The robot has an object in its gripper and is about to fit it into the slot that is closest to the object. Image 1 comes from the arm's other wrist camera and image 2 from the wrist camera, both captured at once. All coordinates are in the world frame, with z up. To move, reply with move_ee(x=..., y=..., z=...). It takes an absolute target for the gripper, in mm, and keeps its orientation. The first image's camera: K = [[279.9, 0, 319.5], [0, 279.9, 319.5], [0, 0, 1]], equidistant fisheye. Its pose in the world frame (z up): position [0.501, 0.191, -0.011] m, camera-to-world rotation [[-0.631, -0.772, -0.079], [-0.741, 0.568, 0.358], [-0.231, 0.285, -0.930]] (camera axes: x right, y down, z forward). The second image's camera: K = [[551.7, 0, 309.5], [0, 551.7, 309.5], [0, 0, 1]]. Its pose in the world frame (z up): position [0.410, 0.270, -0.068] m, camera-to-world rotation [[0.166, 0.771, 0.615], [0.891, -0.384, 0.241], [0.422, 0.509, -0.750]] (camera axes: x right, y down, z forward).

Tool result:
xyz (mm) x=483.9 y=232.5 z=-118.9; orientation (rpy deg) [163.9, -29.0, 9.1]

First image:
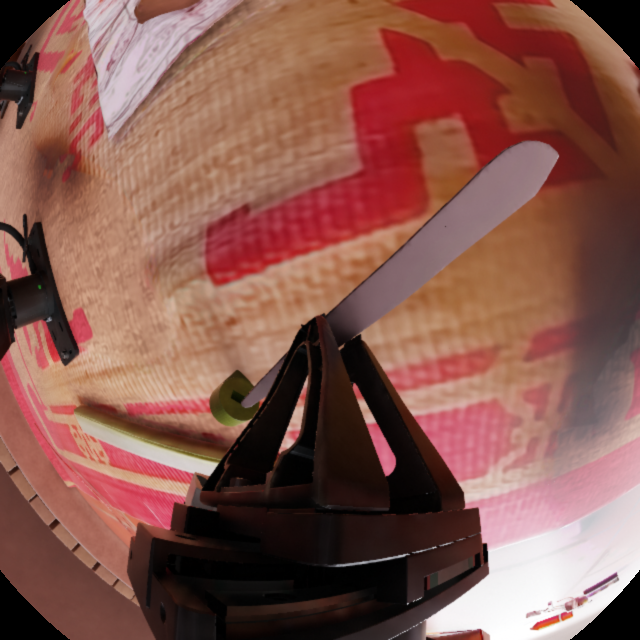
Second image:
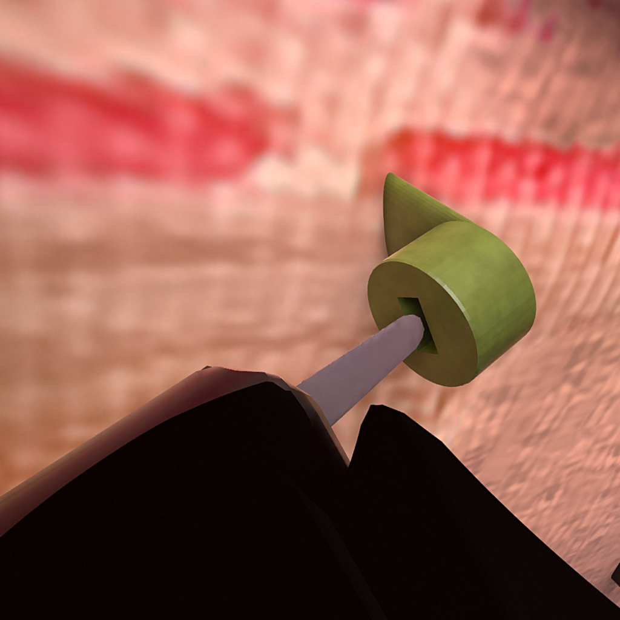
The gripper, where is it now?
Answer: x=483.9 y=232.5 z=-118.9
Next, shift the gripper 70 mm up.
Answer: move_ee(x=483.9, y=232.5, z=-48.9)
